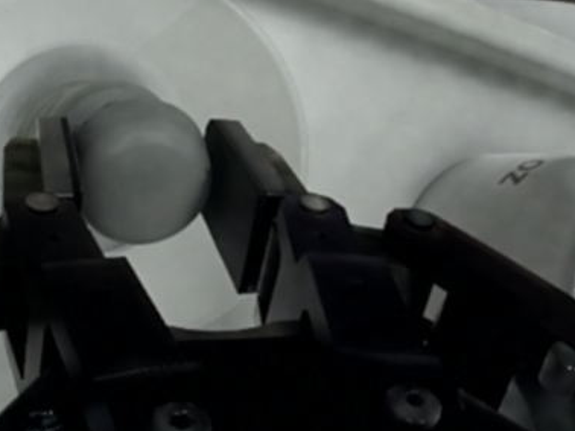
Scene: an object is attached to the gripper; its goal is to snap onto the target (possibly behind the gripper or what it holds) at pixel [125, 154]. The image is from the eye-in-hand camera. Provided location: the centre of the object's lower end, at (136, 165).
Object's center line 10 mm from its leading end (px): (144, 186)

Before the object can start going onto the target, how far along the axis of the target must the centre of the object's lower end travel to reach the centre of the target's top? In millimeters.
Can't tell exactly when looking along the axis: about 1 to 20 mm. A side view would settle it.
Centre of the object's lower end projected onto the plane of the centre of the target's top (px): (127, 164)
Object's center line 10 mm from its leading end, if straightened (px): (147, 166)

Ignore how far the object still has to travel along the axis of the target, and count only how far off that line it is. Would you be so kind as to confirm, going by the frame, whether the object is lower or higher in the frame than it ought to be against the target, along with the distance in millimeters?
Lower, 2 mm

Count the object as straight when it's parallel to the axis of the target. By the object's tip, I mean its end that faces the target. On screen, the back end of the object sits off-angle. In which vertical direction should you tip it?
Up

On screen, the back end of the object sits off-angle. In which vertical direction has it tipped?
Down

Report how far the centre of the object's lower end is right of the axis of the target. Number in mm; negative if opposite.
0

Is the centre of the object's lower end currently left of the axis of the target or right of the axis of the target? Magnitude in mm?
0 mm
